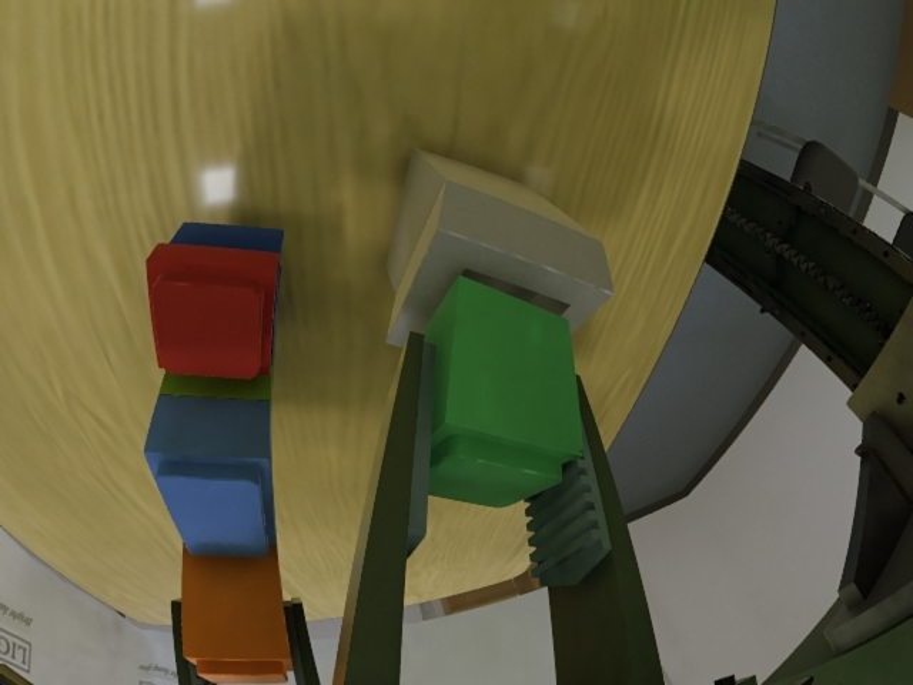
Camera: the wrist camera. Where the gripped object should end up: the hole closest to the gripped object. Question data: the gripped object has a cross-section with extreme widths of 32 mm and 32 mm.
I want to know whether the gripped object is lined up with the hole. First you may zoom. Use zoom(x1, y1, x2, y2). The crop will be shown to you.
zoom(270, 70, 740, 540)
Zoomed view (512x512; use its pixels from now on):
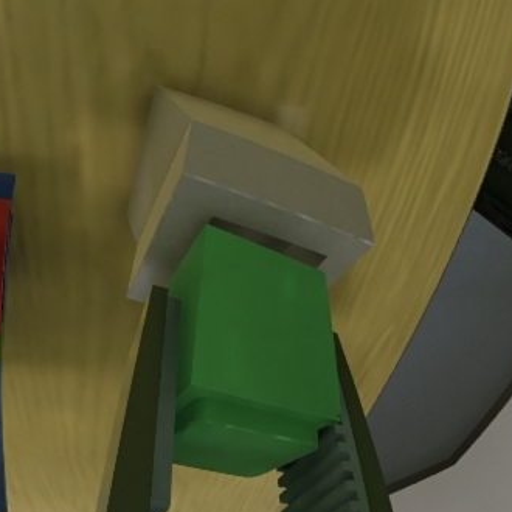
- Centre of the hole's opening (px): (245, 272)
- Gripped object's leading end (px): (236, 287)
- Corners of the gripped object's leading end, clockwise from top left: (206, 222), (325, 272), (258, 336), (155, 302)
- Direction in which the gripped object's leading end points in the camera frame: [0.07, -0.78, 0.62]
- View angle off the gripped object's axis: 50.0°
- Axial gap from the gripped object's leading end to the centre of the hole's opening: 12.2 mm
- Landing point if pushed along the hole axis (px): (238, 250)
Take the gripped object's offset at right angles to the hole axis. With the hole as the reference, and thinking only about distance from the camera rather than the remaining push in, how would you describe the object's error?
Closer to the camera than the target
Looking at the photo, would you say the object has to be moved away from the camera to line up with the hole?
Yes
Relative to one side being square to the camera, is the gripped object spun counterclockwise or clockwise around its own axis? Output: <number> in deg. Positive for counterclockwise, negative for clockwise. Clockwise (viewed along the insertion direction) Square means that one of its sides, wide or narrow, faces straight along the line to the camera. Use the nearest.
-27.1
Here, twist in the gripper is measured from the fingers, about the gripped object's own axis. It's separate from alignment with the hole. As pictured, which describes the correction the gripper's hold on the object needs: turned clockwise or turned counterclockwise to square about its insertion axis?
It needs to be turned counterclockwise.
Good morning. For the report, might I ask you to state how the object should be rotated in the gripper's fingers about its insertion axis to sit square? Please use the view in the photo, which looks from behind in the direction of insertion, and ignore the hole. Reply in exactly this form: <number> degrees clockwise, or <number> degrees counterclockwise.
6.2 degrees counterclockwise
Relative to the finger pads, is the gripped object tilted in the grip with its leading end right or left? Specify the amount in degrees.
0.2° right
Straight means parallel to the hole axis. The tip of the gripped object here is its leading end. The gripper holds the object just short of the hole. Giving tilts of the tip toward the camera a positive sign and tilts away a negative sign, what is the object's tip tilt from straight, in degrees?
-4.5°
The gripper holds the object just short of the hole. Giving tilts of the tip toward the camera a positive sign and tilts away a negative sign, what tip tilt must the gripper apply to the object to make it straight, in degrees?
+4.5°
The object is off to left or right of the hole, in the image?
Left
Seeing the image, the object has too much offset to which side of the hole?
The left
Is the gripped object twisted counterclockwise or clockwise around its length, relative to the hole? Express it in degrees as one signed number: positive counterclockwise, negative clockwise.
-3.5
